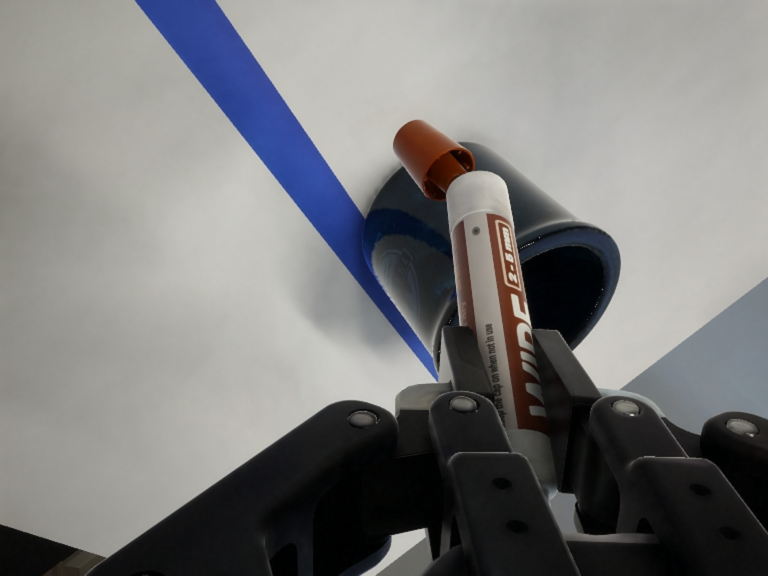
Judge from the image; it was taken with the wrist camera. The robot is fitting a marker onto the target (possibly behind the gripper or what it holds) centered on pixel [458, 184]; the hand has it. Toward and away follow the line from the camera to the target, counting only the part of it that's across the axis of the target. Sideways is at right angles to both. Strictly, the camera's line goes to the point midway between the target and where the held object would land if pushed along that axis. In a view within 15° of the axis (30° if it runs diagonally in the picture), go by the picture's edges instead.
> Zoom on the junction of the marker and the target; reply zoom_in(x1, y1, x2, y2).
zoom_in(430, 130, 590, 290)
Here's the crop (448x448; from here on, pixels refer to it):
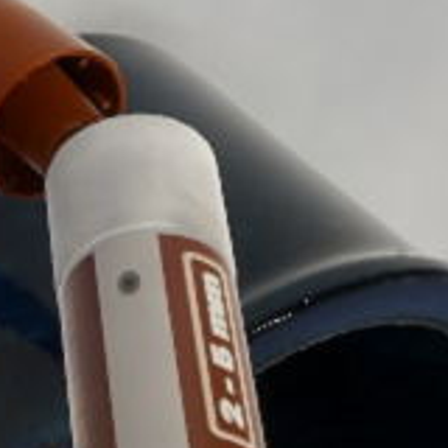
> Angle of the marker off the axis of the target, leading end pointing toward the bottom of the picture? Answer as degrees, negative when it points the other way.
-25.2
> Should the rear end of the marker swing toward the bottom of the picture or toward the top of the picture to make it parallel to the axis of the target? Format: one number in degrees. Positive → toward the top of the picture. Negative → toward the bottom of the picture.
25.2
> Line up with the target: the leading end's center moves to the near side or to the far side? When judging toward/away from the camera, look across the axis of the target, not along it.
near side
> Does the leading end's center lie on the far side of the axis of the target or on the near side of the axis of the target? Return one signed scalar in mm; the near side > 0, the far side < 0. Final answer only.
-0.8
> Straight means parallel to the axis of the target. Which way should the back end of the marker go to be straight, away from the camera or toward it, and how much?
Away from the camera, 12.0 degrees.
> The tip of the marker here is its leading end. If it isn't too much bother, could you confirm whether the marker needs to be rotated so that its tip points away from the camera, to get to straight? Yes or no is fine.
No
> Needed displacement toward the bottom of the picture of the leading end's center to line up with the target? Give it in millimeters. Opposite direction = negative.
1.8
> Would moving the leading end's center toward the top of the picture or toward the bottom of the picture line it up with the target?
down
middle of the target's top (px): [80, 153]
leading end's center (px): [130, 177]
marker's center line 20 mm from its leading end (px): [150, 317]
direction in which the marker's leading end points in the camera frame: [-0.01, -0.77, 0.63]
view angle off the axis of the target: 47.4°
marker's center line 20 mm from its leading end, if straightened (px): [241, 283]
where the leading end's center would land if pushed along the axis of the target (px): [95, 144]
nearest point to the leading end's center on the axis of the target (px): [114, 186]
